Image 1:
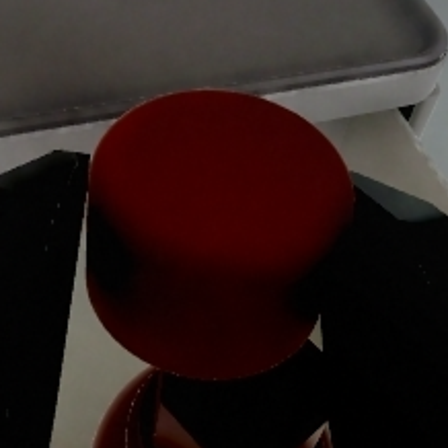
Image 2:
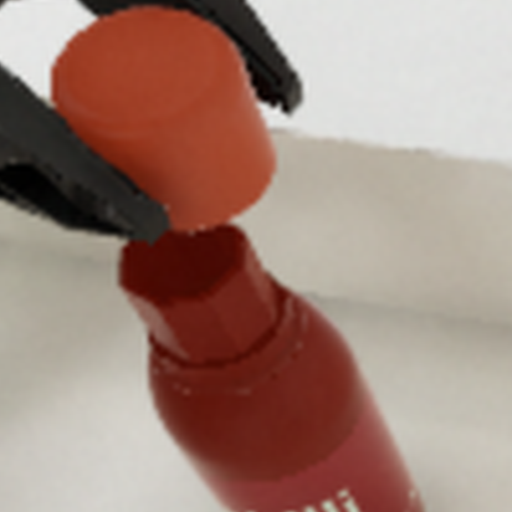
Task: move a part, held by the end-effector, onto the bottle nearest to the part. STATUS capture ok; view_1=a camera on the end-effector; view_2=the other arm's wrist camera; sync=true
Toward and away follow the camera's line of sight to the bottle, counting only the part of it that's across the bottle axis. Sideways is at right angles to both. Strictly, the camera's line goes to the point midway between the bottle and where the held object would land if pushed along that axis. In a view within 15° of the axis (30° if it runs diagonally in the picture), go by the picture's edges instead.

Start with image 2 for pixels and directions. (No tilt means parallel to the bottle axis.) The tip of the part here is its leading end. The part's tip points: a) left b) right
a
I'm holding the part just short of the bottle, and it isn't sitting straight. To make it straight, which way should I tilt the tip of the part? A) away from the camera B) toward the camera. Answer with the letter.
B
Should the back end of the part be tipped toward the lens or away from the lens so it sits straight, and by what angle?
Away from the lens, 4°
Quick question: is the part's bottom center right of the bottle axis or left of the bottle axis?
Right
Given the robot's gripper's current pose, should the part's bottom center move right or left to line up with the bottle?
Left
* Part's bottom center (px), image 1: [203, 277]
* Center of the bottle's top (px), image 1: [245, 376]
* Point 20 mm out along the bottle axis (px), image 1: [271, 300]
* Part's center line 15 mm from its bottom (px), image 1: [219, 197]
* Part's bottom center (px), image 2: [189, 166]
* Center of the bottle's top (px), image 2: [182, 257]
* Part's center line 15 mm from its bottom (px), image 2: [154, 94]
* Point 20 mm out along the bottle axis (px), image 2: [129, 169]
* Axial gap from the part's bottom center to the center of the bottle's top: 17 mm
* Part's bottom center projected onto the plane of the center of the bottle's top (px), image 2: [229, 240]
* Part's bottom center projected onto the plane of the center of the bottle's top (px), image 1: [190, 341]
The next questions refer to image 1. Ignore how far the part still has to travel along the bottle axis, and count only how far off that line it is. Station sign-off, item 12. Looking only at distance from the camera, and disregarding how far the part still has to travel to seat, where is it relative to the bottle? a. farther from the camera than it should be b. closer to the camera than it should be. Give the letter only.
a
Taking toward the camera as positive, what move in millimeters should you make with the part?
3 mm
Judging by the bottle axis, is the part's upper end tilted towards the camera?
No
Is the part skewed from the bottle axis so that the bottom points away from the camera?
No
